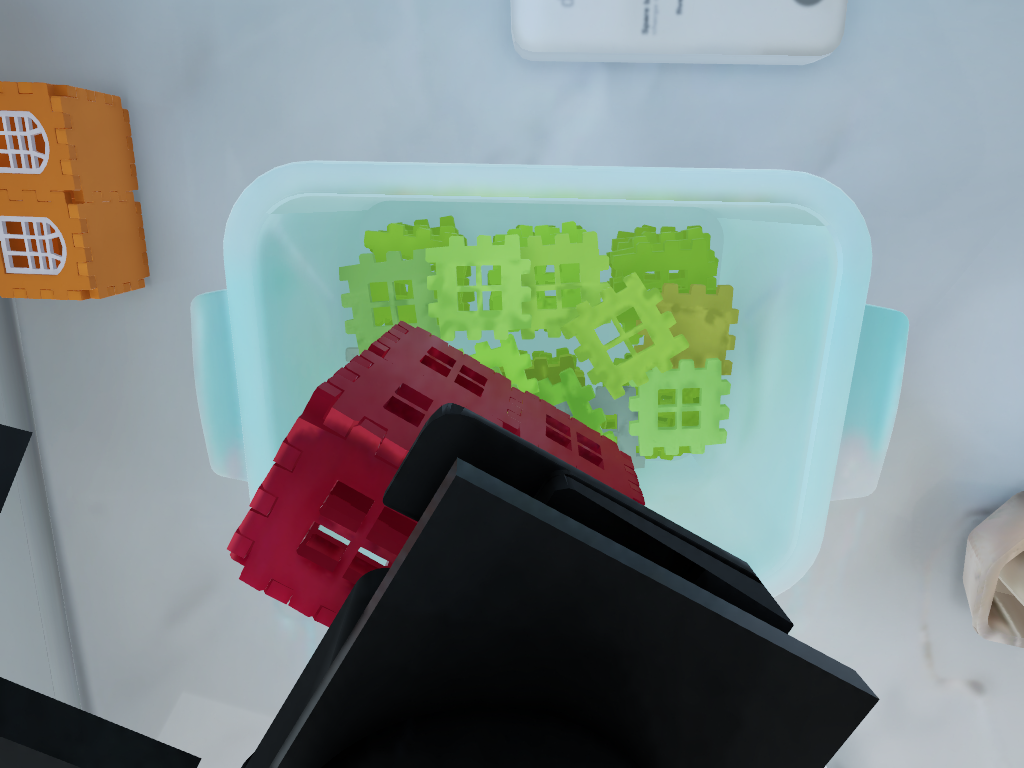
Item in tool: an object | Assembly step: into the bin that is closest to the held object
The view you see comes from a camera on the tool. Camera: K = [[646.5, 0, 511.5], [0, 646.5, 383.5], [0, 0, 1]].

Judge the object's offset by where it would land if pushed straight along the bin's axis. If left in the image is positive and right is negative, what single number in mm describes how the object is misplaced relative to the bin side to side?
+20.2 mm

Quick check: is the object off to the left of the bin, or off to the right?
It's off to the left.

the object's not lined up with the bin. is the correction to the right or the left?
to the right

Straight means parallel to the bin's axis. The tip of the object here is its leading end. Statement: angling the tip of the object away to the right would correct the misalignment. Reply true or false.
false

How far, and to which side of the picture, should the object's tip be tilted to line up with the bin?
2° to the left

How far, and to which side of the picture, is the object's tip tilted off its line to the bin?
2° to the right

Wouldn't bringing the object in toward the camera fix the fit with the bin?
Yes

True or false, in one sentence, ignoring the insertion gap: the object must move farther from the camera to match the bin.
False, it must not move farther from the camera.
